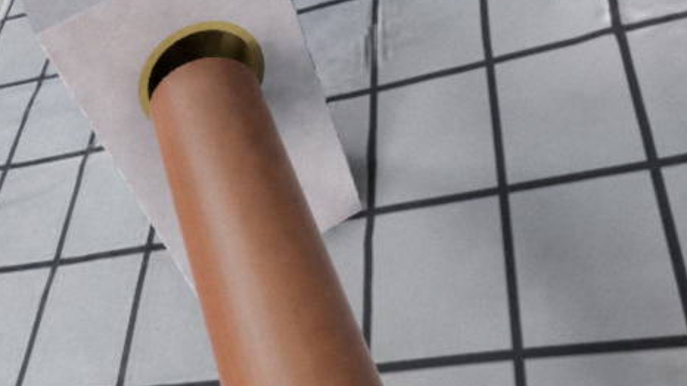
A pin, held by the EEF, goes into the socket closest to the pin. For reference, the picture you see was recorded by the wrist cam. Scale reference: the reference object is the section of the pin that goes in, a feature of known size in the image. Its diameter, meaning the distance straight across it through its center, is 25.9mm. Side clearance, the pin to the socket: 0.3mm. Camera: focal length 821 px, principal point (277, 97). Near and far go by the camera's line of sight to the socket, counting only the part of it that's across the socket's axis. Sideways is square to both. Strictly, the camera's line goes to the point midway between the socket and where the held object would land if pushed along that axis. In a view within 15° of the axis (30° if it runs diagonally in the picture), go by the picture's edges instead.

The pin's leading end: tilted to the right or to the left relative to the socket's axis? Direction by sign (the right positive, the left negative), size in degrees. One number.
10
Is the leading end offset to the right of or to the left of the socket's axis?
left
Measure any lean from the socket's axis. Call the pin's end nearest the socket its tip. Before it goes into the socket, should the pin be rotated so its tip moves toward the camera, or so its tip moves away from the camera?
It should be rotated so its tip moves away from the camera.
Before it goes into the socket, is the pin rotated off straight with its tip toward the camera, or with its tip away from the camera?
It's rotated with its tip toward the camera.
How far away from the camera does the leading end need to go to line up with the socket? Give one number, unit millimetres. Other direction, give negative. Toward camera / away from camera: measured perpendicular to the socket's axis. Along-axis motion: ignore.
-2.0
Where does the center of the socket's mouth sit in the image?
(203, 80)
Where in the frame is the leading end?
(204, 98)
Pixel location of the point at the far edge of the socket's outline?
(226, 117)
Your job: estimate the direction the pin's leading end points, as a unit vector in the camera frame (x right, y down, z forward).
[-0.29, -0.66, 0.69]
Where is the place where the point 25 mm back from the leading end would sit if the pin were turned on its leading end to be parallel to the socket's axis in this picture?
(244, 161)
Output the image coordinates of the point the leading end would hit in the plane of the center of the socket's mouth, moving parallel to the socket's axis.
(199, 90)
